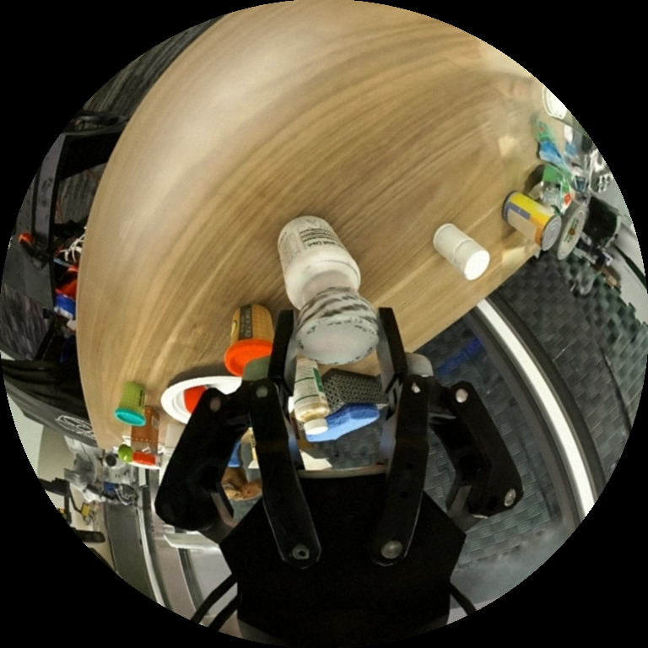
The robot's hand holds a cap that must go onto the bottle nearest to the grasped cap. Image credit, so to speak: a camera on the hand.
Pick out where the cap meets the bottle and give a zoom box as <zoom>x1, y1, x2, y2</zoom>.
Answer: <zoom>260, 250, 400, 390</zoom>
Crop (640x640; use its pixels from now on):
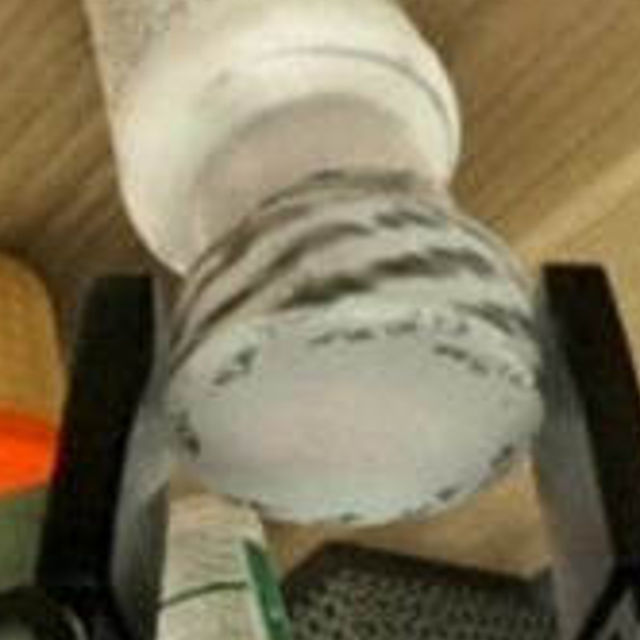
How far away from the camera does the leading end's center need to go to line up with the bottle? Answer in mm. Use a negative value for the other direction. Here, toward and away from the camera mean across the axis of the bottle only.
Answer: 0.5
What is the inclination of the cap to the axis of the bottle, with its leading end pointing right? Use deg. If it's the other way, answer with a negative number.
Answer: 14
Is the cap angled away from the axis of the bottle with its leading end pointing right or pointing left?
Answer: right
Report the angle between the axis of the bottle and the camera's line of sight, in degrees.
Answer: 47°
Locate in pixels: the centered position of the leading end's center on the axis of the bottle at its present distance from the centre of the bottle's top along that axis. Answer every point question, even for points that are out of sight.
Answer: (356, 313)
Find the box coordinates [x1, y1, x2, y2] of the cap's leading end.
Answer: [181, 182, 523, 411]
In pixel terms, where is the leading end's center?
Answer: (353, 311)
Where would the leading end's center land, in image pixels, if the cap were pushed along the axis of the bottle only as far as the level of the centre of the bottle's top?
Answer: (336, 269)
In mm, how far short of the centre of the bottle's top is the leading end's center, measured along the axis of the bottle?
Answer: 7.0 mm
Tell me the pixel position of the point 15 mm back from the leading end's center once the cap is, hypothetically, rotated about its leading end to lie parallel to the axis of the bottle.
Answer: (394, 414)
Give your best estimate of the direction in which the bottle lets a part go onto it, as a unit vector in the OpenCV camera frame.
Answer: [-0.24, -0.72, 0.65]
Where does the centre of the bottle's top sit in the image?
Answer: (339, 270)
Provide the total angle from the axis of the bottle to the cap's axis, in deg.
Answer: 15°
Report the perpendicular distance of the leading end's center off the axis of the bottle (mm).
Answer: 0.6 mm
